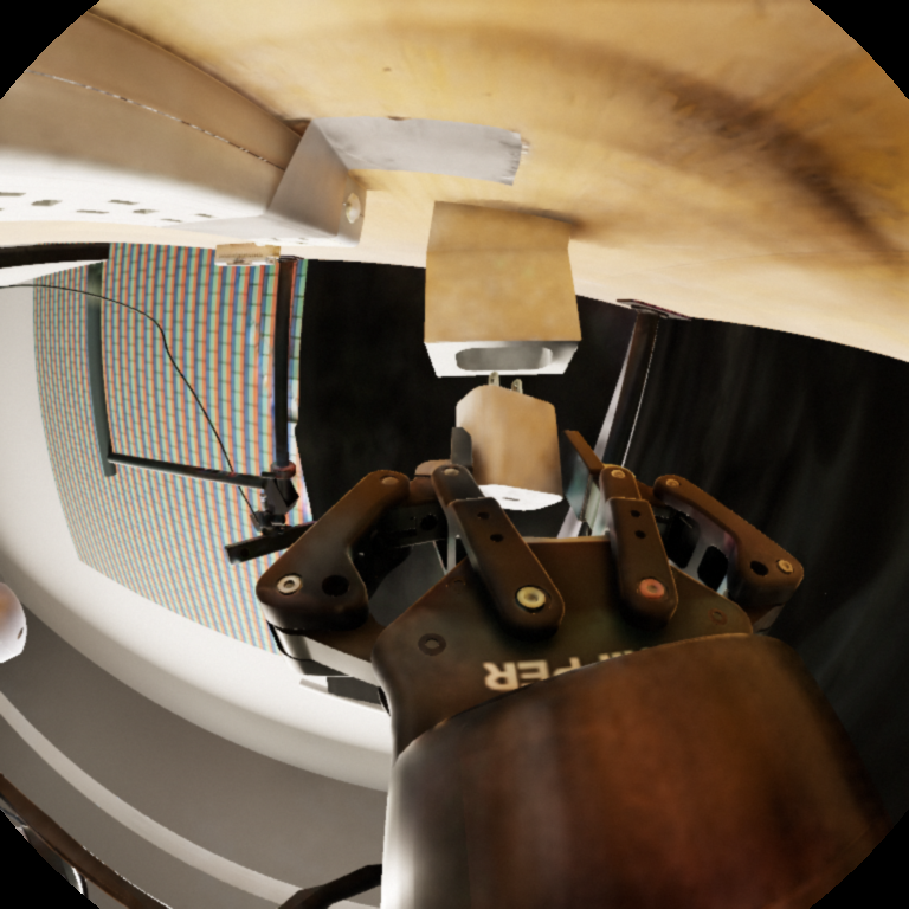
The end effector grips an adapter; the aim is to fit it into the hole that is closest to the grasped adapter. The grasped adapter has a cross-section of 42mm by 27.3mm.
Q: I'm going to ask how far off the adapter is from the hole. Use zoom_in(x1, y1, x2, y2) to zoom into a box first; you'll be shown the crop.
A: zoom_in(390, 300, 640, 550)
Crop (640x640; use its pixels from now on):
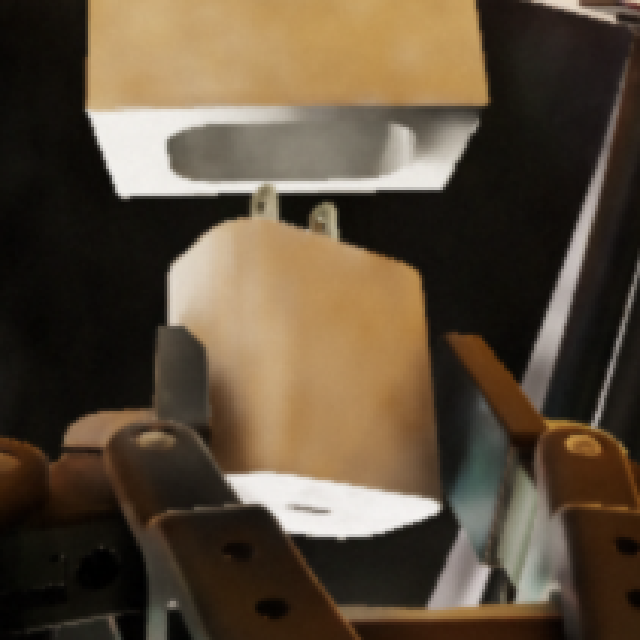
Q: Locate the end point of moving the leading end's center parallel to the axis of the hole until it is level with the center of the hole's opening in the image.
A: [291, 166]
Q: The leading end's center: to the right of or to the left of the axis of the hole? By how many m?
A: 0.000 m
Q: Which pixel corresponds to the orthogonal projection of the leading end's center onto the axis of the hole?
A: [291, 185]
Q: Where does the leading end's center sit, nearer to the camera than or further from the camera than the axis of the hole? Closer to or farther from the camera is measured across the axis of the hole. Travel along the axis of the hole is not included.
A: Further
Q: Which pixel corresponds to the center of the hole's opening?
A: [290, 153]
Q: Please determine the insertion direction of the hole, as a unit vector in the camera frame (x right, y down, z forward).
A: [-0.01, -0.99, 0.15]
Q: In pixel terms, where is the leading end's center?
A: [292, 197]
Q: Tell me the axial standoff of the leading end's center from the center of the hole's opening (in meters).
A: 0.006
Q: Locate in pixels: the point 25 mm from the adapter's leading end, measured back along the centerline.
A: [299, 322]
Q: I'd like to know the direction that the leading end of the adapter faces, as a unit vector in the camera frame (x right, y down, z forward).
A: [0.01, -0.93, 0.38]
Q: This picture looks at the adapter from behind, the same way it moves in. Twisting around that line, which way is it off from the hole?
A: Clockwise.
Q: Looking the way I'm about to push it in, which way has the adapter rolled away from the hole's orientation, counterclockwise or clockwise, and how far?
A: Clockwise, 33°.
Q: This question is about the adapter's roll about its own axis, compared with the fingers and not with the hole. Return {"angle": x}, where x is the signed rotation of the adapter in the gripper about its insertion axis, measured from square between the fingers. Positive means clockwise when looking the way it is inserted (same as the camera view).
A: {"angle": 26}
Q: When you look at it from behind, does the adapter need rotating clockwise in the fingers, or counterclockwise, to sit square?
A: counterclockwise
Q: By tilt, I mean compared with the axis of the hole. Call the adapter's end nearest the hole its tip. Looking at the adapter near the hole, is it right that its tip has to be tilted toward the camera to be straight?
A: Yes
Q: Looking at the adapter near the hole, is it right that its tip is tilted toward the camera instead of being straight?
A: No
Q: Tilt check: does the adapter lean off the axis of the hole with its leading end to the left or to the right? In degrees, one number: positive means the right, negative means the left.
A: -1
